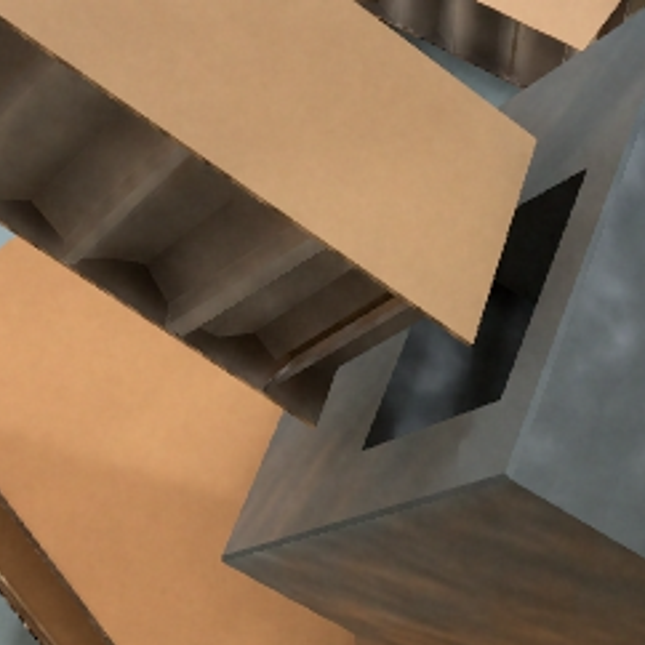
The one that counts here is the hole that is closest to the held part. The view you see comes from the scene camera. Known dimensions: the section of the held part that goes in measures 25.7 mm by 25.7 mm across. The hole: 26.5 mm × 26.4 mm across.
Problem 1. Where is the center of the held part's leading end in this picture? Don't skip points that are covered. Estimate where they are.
(421, 288)
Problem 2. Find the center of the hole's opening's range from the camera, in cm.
16.8 cm
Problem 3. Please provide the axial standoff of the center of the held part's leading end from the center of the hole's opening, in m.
0.006 m
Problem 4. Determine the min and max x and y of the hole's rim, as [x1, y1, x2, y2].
[360, 166, 588, 451]
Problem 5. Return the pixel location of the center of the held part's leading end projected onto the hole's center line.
(423, 288)
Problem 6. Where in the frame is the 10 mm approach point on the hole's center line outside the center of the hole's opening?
(389, 267)
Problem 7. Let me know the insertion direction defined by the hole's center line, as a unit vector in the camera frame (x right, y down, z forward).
[0.85, 0.47, 0.23]
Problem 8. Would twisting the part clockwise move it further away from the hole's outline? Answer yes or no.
No
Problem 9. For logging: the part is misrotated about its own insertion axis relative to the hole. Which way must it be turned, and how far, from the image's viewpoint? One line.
clockwise 9 degrees
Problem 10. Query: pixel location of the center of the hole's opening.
(468, 316)
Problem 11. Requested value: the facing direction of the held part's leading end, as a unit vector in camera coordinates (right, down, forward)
[0.82, 0.50, 0.28]
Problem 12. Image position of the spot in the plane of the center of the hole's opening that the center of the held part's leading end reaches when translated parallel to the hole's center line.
(467, 316)
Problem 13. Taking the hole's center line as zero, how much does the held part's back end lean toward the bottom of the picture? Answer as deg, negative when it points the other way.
-3
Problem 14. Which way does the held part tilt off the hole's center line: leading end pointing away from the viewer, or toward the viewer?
Away
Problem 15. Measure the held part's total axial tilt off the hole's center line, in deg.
4°
